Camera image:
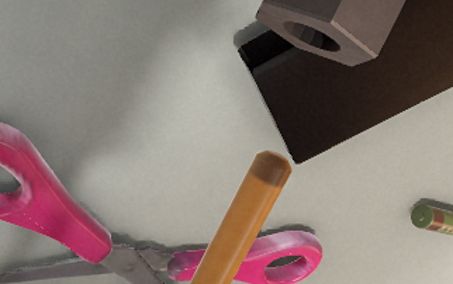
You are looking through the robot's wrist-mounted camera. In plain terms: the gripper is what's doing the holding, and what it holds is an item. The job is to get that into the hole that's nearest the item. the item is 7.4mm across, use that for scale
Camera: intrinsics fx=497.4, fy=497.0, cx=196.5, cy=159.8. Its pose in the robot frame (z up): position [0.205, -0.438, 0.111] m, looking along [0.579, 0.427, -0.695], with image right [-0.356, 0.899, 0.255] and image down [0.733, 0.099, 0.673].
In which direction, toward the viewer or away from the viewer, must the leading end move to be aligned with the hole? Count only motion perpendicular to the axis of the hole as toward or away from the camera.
Toward

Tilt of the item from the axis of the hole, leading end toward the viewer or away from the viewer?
Toward

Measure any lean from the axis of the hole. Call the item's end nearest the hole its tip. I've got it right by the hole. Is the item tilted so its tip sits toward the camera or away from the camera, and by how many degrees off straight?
Tip toward the camera, 15°

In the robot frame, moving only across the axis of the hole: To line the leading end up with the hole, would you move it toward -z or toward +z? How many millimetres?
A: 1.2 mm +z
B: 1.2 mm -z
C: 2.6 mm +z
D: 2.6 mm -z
B

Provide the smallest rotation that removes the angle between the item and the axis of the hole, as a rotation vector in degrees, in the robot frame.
[0, -12, -8]

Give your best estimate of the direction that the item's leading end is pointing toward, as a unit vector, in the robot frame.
[-0.96, 0.15, -0.26]

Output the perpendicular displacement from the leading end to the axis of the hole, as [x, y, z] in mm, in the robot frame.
[-0.8, -4.4, -1.2]

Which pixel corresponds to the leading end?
[277, 155]

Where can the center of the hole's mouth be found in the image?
[311, 36]

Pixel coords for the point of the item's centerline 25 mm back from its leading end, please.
[221, 262]

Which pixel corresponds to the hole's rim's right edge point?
[340, 50]

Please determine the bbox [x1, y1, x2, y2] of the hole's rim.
[282, 21, 340, 51]

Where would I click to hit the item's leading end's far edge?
[279, 151]

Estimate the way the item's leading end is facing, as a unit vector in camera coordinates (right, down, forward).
[0.40, -0.86, -0.31]

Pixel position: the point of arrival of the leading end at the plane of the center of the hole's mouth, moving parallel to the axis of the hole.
[330, 48]
